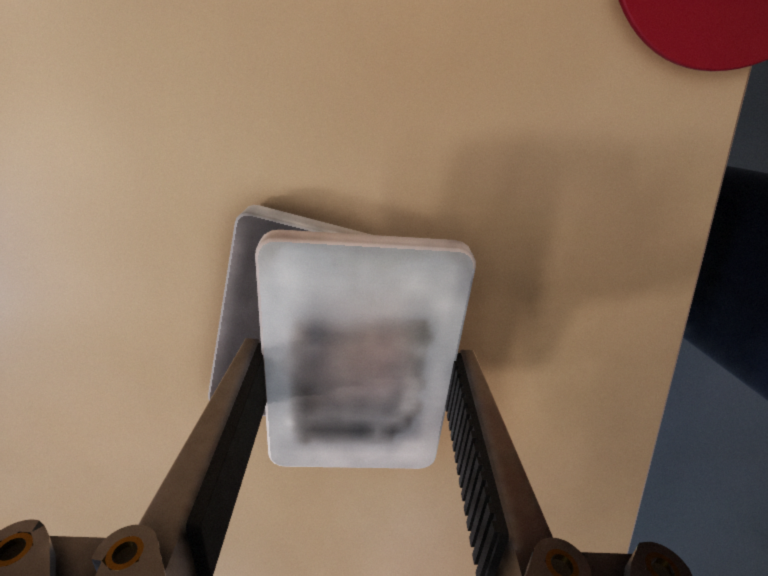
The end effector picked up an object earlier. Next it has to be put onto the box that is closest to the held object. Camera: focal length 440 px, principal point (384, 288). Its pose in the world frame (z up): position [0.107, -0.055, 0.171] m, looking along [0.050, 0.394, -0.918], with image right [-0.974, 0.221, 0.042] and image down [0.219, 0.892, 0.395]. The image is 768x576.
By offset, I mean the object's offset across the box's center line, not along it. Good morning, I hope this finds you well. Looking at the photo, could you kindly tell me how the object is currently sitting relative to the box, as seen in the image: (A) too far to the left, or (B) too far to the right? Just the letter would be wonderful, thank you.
B
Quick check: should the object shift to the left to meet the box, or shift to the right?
It should shift to the left.
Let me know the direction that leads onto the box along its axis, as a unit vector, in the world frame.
[0.00, 0.00, -1.00]
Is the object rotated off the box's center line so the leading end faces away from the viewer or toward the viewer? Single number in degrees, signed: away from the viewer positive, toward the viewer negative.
-6
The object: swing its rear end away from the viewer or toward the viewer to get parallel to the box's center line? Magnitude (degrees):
toward, 6 degrees
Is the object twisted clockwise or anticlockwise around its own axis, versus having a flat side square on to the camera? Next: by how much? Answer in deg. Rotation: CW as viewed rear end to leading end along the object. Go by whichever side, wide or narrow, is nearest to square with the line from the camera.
clockwise, 3 degrees
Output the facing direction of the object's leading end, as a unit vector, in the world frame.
[-0.02, -0.11, -0.99]
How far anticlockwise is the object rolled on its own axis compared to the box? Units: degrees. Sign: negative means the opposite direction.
11
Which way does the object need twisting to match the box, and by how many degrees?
Clockwise, 11°
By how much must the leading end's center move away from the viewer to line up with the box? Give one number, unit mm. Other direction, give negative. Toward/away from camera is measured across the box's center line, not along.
8.3
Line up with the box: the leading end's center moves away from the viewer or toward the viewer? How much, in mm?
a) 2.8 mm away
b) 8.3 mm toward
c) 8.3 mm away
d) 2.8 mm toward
c
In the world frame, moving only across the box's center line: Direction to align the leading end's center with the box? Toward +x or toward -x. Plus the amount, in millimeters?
+x, 25.1 mm
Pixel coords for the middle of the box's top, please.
(297, 334)
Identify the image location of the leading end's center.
(359, 357)
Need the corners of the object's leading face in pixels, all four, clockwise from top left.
(260, 226), (472, 239), (430, 451), (273, 448)
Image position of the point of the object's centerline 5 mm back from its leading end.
(359, 367)
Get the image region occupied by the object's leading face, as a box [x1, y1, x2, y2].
[260, 226, 472, 451]
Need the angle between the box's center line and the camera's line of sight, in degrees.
30 degrees
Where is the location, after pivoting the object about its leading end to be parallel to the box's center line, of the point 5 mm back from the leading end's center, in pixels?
(359, 365)
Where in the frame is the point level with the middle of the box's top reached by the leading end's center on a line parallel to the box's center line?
(360, 324)
